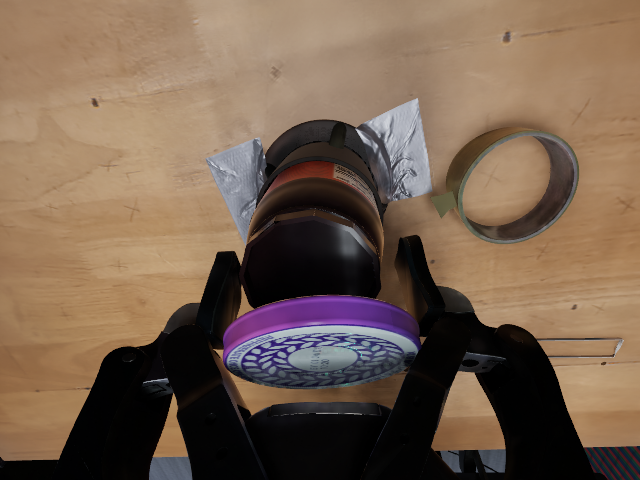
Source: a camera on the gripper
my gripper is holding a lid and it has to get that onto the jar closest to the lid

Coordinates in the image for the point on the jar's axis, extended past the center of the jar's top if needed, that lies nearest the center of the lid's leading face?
(302, 326)

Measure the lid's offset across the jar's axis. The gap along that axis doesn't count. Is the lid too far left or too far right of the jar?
right

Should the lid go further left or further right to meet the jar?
left

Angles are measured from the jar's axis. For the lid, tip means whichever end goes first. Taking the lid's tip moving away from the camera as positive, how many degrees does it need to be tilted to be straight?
24°

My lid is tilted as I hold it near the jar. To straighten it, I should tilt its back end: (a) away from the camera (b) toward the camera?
b

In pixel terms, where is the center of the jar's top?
(309, 281)

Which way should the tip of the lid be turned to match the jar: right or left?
Right

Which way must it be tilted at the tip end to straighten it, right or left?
right

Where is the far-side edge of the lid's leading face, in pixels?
(312, 370)

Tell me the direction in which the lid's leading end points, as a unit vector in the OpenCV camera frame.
[-0.05, -0.78, 0.63]

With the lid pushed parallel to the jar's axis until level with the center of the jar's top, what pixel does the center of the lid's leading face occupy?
(325, 294)

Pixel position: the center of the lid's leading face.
(321, 341)

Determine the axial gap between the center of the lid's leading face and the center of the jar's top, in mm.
27.5 mm

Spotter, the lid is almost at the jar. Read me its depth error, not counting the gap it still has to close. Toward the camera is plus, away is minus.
-5.7 mm

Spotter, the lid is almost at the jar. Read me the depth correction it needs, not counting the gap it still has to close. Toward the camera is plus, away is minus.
+5.7 mm

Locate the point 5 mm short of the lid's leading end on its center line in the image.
(322, 355)
